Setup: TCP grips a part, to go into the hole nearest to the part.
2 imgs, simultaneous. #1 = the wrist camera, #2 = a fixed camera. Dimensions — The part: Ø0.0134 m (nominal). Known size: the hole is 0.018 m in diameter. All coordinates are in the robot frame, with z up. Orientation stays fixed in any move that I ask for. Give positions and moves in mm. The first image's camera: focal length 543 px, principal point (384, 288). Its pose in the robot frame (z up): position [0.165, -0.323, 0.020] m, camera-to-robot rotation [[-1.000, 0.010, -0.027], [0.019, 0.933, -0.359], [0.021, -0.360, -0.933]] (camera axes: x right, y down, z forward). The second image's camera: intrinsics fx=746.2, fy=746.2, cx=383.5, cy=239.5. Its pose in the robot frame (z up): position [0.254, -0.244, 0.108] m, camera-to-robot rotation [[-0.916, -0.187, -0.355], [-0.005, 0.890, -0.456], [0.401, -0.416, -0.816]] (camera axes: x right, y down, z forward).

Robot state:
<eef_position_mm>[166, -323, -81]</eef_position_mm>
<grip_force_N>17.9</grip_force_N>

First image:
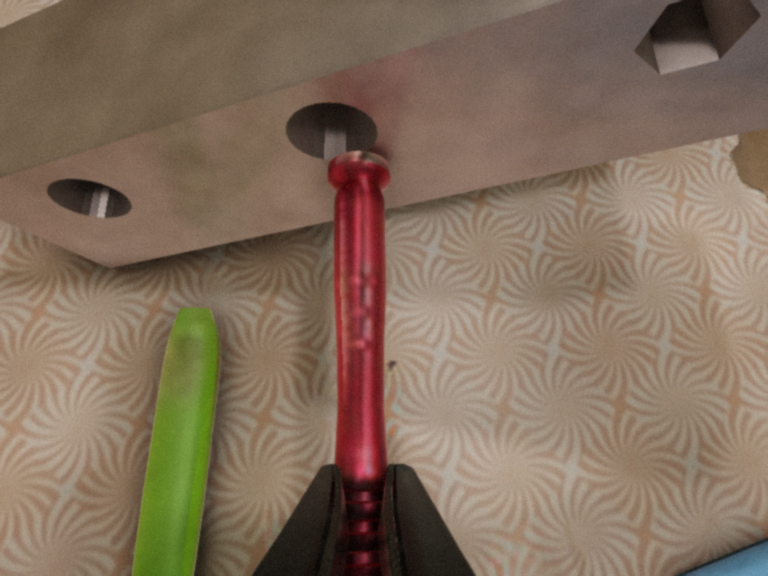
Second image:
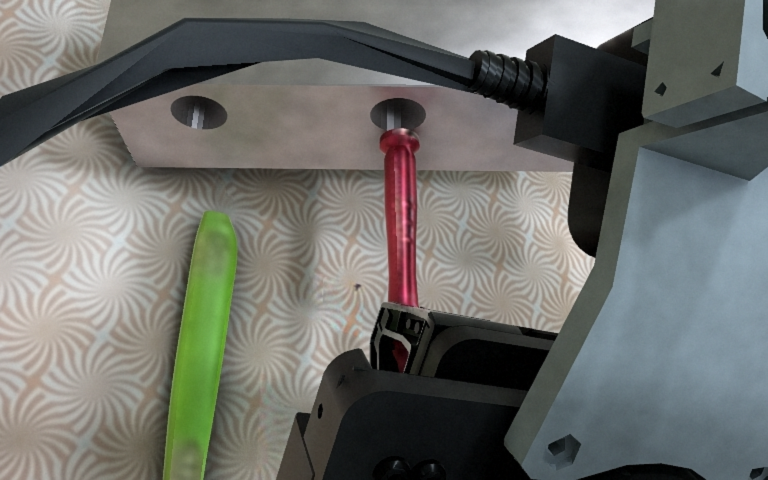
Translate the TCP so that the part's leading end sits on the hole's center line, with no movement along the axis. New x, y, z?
[171, -323, -71]

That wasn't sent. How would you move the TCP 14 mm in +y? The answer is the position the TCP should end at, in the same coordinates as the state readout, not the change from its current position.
[166, -309, -81]
